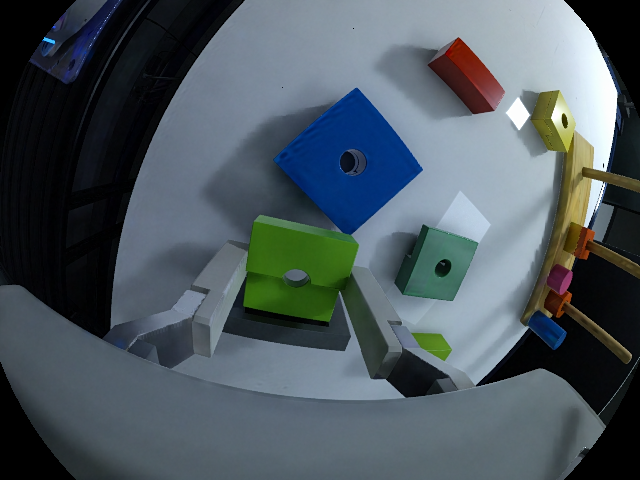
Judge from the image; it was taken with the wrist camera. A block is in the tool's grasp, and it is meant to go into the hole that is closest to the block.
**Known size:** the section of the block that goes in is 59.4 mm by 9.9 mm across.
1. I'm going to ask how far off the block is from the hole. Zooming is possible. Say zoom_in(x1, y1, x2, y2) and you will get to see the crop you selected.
zoom_in(200, 180, 380, 360)
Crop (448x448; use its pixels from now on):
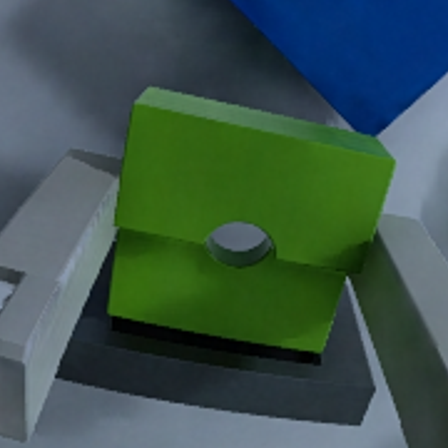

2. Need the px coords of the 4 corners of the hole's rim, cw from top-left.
(113, 307), (318, 343), (321, 365), (105, 329)

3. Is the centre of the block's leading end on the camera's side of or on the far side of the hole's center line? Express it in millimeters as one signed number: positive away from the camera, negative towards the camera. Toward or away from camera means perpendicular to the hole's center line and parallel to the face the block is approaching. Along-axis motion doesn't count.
0.1

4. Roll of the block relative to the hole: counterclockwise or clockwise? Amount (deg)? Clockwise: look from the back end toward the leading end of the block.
0.4° counterclockwise

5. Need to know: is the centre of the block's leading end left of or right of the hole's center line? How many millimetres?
0.4 mm left

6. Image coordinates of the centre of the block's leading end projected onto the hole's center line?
(217, 326)

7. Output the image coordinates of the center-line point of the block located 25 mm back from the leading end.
(234, 247)

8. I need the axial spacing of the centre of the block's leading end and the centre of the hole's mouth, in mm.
4.2

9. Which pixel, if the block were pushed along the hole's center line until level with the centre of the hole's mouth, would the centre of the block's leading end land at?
(213, 338)

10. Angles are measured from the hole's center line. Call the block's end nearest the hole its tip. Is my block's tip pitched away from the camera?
No.

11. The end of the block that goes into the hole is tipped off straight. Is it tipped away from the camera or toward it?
toward

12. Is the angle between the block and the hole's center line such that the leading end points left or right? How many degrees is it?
0.7° left

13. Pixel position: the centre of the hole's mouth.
(215, 338)

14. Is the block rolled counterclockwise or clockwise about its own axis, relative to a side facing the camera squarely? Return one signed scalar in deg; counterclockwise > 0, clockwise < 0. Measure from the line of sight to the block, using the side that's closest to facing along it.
5.1
